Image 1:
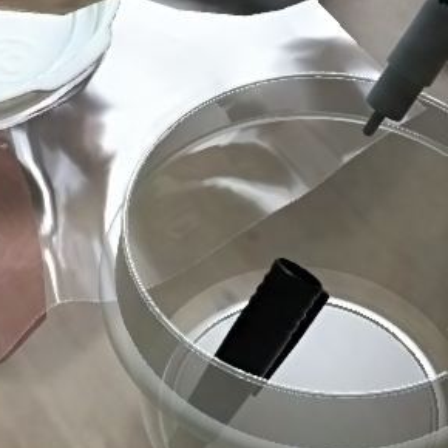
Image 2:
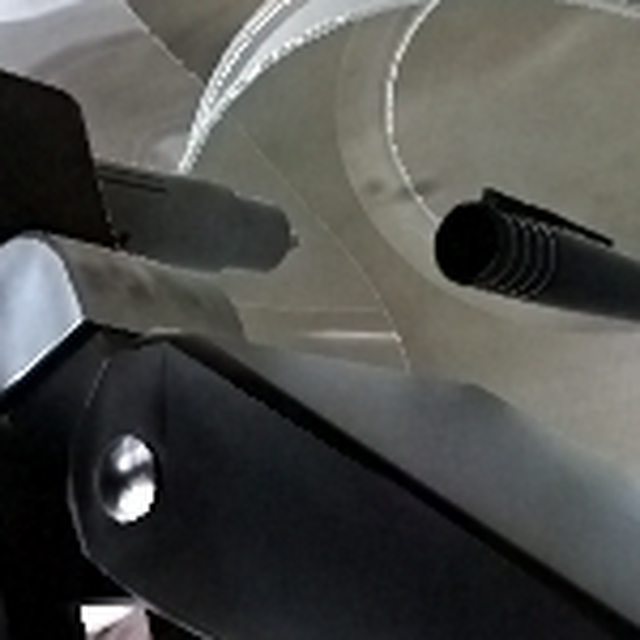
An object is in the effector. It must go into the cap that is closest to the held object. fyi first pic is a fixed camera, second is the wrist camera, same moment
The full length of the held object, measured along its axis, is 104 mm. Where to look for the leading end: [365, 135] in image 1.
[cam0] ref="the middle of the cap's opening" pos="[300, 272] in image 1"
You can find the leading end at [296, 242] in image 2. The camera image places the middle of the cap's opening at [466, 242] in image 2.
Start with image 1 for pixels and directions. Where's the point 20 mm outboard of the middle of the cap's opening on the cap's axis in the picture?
[349, 198]
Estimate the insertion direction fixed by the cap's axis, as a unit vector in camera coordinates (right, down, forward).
[-0.51, 0.83, 0.25]
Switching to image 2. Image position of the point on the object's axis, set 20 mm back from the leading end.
[190, 224]
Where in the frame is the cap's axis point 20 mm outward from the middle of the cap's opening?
[371, 214]
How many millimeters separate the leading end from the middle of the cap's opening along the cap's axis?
34 mm
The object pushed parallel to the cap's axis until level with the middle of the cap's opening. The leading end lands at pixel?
[469, 288]
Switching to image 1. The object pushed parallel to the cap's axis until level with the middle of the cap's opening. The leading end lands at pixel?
[280, 264]
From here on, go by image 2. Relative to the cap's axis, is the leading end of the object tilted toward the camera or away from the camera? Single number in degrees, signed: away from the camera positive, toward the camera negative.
10
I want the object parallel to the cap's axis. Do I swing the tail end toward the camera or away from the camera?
away
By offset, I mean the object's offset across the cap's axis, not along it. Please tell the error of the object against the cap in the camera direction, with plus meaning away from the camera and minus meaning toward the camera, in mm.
-3 mm
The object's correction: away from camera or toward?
Away from the camera.
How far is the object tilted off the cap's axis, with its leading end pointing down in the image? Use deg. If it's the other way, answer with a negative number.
-3
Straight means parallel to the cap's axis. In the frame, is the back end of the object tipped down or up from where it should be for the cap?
down
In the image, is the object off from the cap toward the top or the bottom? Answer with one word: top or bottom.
bottom
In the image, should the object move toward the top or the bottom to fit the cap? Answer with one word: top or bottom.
top
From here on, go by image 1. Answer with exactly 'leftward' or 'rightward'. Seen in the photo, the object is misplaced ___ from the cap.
leftward
